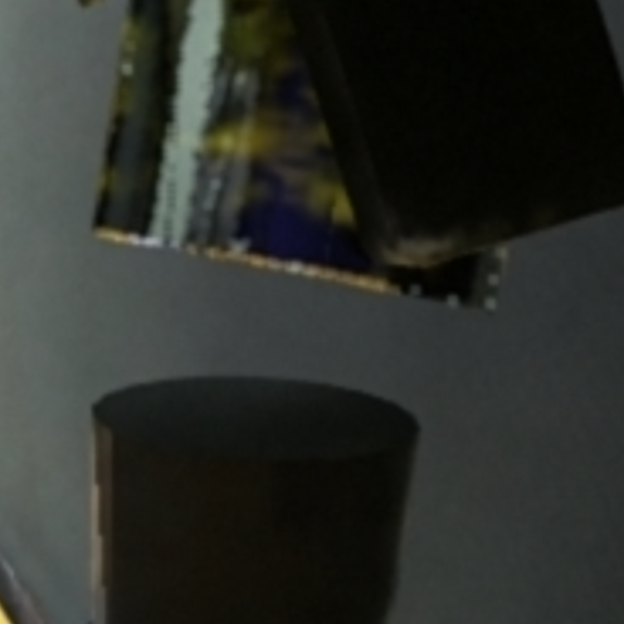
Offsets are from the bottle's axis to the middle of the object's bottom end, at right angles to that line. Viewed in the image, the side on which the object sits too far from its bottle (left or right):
Right
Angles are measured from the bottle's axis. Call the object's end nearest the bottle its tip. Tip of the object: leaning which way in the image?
Left
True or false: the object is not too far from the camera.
True
